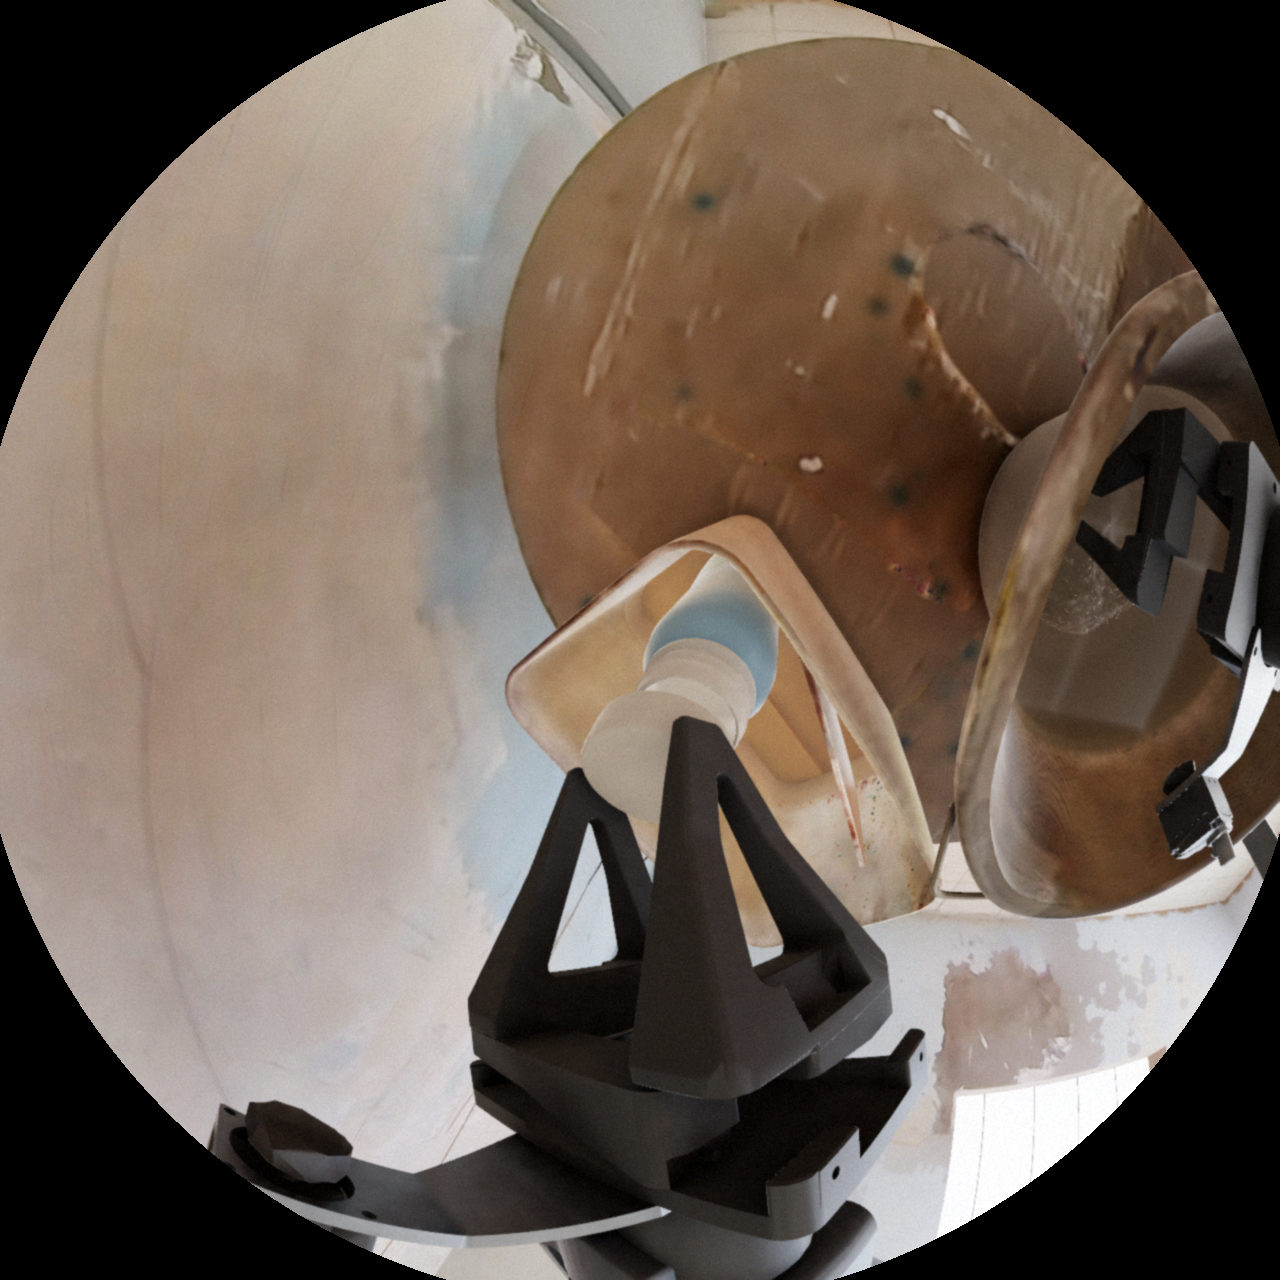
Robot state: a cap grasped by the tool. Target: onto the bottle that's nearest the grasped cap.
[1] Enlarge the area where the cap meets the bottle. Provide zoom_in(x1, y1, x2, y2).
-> zoom_in(540, 620, 790, 870)
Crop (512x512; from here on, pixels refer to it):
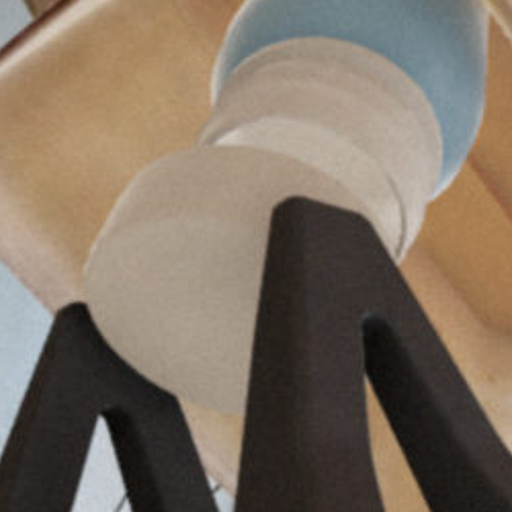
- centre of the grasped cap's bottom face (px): (254,257)
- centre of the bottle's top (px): (293,215)
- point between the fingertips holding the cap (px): (199,264)
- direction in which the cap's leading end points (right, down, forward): [0.30, -0.53, 0.79]
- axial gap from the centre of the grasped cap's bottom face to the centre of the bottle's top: 9.0 mm
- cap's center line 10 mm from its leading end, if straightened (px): (231,302)
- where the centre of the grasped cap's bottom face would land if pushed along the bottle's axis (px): (271,220)

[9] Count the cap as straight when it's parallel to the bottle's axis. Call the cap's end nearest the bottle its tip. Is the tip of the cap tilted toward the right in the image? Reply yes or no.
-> no

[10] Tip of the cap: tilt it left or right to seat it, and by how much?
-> Right by 4°

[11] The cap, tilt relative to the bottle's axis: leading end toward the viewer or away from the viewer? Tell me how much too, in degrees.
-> 6 degrees toward

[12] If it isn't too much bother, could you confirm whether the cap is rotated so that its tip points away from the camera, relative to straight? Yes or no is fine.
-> No

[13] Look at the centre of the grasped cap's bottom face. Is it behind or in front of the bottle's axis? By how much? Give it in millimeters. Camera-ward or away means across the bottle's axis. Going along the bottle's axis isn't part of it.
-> 2.6 mm behind
